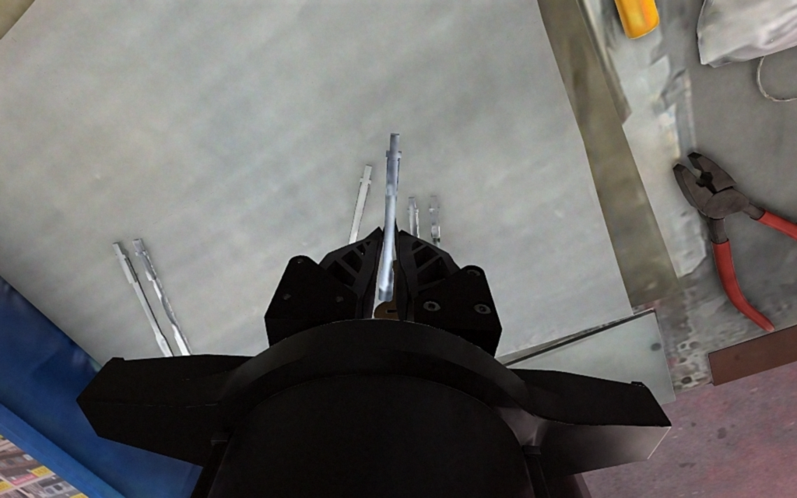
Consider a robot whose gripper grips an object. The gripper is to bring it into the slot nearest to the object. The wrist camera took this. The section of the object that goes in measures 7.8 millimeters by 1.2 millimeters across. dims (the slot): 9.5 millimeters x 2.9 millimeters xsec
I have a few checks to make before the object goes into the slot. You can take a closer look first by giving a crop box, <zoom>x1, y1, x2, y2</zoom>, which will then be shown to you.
<zoom>330, 240, 430, 340</zoom>
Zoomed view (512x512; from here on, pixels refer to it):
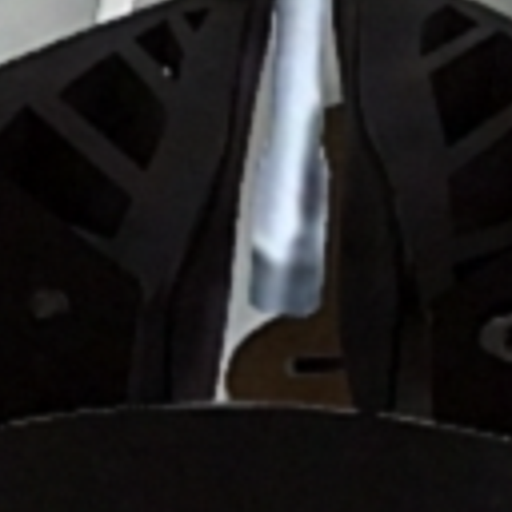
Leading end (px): (284, 313)
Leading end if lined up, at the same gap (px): (334, 336)
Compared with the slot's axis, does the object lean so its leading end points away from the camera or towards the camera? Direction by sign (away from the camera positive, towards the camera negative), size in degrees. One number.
6
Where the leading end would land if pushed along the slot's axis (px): (287, 340)
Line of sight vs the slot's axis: 54°
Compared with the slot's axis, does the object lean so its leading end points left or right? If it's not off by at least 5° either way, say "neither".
Left
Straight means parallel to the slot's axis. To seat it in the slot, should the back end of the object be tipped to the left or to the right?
left
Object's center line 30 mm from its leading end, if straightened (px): (251, 72)
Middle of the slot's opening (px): (337, 363)
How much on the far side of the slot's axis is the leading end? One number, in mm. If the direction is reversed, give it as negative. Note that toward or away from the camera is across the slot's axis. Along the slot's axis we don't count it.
5.6
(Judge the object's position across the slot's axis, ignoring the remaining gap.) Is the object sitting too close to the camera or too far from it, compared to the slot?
Too far
